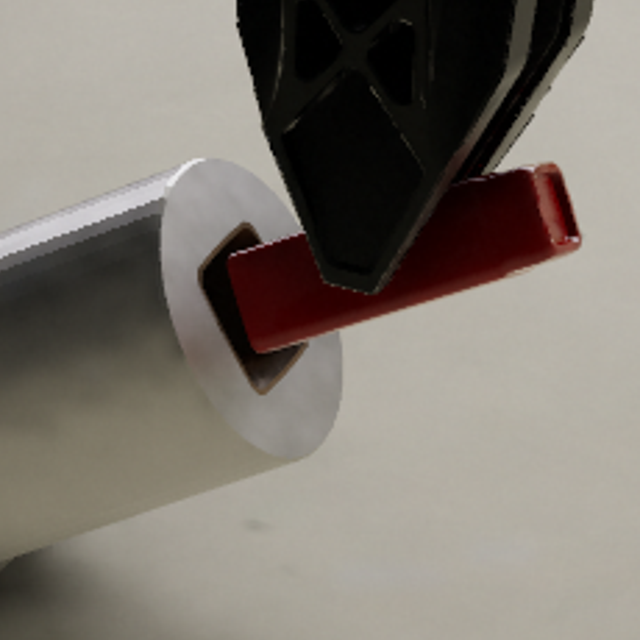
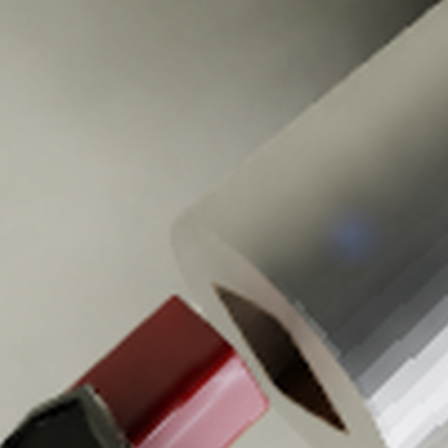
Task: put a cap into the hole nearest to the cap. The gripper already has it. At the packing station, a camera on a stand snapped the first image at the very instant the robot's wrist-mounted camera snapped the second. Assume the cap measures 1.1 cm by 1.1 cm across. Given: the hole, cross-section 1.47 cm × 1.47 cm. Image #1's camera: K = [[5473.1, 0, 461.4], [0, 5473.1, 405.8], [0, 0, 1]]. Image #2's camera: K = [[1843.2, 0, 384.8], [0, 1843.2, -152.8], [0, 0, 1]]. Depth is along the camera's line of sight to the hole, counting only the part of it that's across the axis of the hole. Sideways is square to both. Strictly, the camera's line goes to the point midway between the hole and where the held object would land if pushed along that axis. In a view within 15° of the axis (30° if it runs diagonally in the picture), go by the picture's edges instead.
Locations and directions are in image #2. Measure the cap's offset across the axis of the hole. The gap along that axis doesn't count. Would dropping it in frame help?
Yes
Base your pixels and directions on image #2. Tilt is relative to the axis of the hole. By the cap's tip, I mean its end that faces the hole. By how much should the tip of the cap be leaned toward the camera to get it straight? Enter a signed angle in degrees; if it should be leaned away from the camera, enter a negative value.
-5°
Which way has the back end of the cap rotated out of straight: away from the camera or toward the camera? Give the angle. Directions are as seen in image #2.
Away from the camera, 5°
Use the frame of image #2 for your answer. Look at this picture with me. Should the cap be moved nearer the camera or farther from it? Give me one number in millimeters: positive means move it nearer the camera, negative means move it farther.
-5.0 mm
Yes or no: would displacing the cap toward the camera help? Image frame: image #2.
No
